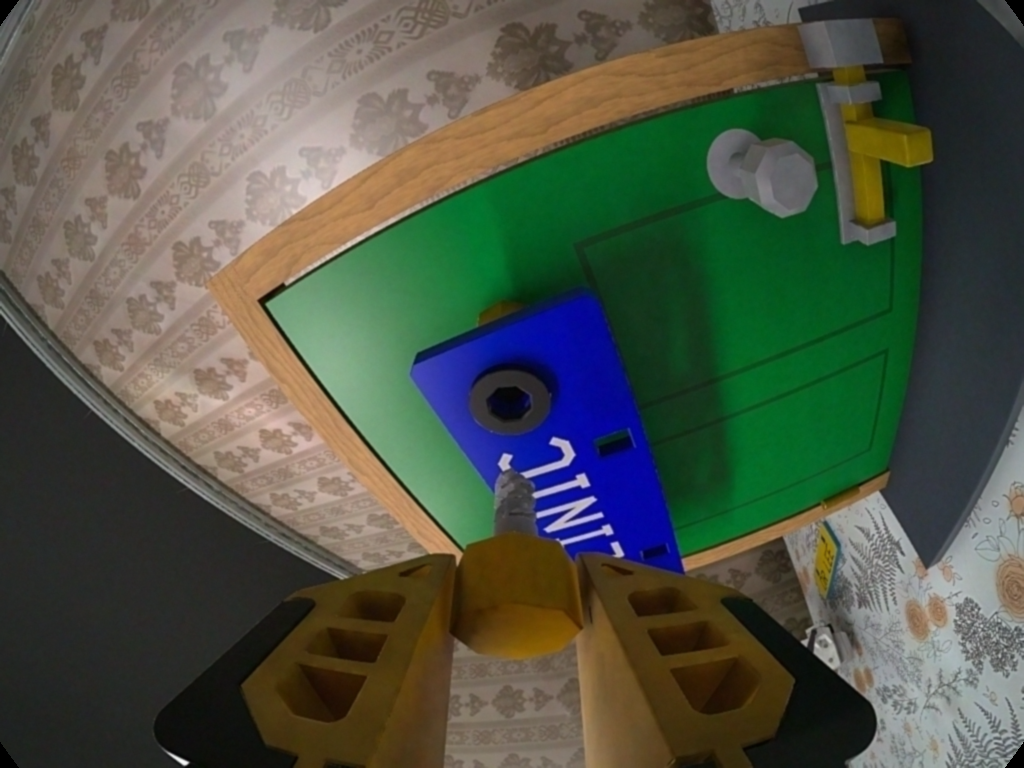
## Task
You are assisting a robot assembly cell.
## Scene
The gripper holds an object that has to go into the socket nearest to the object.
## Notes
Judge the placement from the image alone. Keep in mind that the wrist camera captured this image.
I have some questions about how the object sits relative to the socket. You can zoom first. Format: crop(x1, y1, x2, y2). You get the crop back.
crop(390, 280, 740, 630)
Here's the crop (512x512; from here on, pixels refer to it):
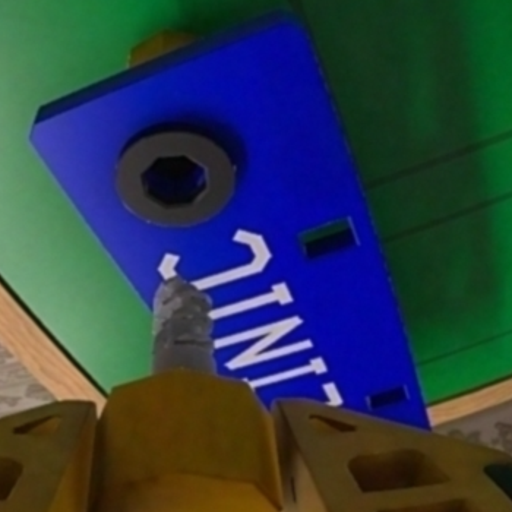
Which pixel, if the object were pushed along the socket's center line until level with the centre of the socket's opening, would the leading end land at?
[182, 213]
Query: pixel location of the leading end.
[182, 292]
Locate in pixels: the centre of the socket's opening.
[175, 182]
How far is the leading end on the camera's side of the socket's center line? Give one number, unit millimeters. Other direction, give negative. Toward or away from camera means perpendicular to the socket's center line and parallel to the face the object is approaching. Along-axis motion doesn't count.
-8
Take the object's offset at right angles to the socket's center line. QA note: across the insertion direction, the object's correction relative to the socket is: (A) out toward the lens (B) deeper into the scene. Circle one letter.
A
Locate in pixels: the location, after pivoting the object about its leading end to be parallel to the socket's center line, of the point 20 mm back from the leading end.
[183, 385]
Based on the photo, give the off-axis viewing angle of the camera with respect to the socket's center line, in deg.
38°
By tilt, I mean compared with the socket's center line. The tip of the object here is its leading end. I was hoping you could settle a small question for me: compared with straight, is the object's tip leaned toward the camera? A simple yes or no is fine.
No
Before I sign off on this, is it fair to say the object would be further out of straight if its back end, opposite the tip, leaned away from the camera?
No
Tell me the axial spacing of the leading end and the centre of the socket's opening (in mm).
22 mm
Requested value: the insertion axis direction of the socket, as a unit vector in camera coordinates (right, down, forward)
[0.00, -0.57, 0.82]
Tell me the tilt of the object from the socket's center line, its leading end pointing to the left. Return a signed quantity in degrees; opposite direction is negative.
0
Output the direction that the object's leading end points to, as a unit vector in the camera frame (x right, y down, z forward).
[0.00, -0.50, 0.87]
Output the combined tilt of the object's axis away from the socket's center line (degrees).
5°
